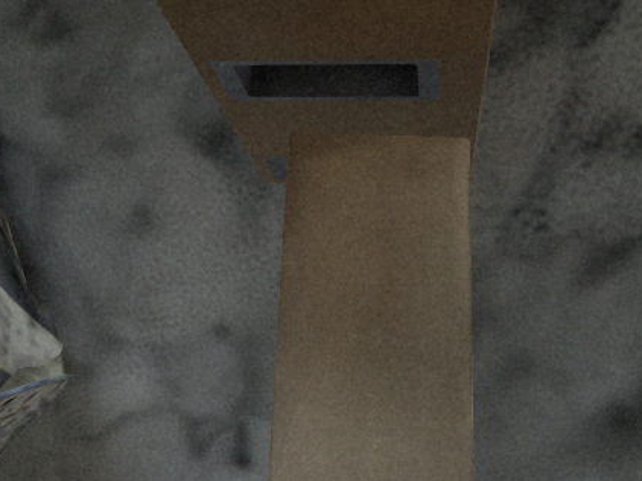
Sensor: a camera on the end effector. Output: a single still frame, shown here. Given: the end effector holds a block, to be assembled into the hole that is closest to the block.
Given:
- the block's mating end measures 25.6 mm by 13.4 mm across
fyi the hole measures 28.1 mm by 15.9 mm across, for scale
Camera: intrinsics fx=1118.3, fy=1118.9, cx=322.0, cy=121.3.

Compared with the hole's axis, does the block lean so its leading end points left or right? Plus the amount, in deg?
1 deg right
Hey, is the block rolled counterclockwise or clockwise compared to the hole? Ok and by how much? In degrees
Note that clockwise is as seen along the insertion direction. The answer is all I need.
4 deg clockwise
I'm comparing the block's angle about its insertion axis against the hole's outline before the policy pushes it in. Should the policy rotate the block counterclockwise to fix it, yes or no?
Yes.
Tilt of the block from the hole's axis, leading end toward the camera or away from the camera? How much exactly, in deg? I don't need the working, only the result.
8 deg away
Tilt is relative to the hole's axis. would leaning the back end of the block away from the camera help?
yes
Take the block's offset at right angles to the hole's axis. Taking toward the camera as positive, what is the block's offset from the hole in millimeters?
9 mm
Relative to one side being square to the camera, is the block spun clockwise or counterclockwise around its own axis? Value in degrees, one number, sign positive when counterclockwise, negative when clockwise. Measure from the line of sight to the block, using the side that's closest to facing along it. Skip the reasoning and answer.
-1
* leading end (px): (377, 152)
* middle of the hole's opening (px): (328, 81)
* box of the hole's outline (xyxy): [232, 64, 418, 96]
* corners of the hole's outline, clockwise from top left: (232, 65), (417, 64), (418, 96), (248, 96)
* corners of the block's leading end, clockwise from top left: (289, 130), (469, 136), (460, 172), (292, 166)
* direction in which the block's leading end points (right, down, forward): [0.04, -0.91, 0.42]
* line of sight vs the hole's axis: 71 deg
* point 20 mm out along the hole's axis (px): (325, 205)
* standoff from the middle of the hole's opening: 14 mm
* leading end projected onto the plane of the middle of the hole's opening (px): (379, 64)
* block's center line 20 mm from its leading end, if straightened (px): (375, 288)
